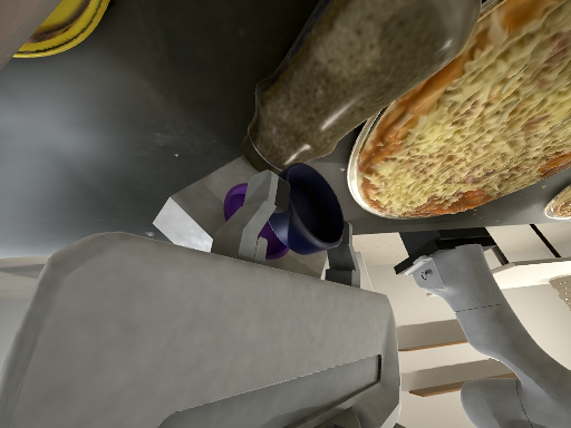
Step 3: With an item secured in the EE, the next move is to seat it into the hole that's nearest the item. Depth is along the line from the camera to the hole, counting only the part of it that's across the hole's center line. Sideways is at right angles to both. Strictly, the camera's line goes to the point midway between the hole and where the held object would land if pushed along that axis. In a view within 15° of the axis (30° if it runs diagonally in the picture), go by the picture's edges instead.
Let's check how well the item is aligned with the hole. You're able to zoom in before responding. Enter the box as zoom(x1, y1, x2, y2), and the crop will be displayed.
zoom(180, 140, 400, 360)
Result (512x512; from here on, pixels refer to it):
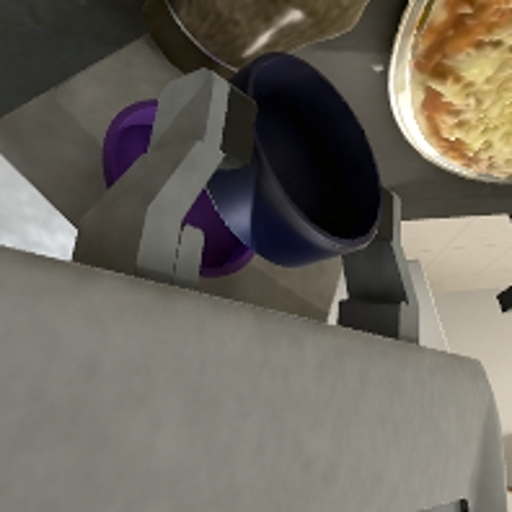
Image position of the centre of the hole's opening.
(192, 182)
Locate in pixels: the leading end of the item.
(268, 173)
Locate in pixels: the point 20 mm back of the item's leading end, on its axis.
(322, 144)
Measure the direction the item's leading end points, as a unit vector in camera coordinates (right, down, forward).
[-0.69, 0.38, 0.61]
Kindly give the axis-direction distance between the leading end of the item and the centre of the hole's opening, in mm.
32.8 mm
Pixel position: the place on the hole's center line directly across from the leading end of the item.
(256, 133)
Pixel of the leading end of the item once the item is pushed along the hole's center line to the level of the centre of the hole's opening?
(200, 219)
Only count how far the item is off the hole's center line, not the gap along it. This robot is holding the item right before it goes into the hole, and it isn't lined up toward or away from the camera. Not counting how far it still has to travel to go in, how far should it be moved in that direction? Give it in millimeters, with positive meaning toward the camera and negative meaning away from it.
-7.3 mm
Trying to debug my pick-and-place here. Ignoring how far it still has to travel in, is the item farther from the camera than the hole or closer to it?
Closer
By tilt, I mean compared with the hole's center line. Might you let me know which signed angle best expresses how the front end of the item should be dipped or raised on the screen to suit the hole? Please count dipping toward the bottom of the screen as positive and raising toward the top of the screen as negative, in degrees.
+5°
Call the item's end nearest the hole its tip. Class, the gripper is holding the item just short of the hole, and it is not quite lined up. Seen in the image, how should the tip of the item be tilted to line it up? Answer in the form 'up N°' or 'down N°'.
down 5°
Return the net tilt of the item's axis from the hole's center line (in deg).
5°
